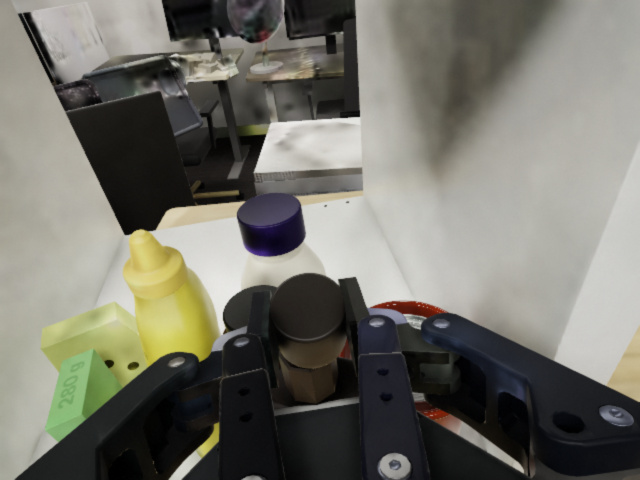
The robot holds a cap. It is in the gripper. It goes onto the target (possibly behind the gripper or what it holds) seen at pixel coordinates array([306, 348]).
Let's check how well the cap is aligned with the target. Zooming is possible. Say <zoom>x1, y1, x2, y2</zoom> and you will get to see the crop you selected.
<zoom>210, 250, 360, 400</zoom>
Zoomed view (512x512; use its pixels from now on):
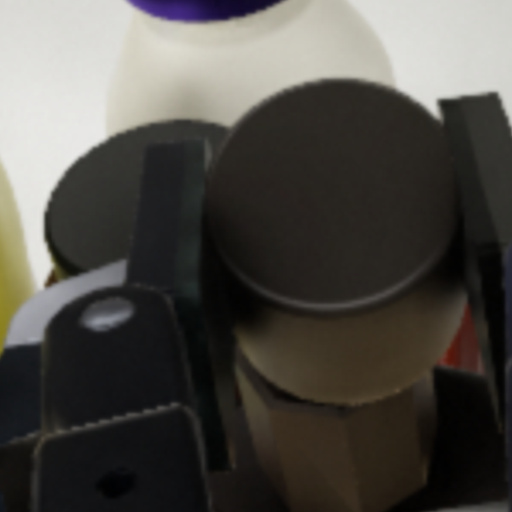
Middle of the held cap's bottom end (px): (347, 286)
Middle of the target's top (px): (329, 335)
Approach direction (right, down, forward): [0.10, 0.80, 0.59]
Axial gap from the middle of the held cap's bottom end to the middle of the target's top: 9.0 mm
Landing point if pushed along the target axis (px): (355, 332)
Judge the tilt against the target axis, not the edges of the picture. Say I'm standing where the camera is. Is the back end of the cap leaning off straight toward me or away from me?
Toward
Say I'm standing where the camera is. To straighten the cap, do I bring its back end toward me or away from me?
Away
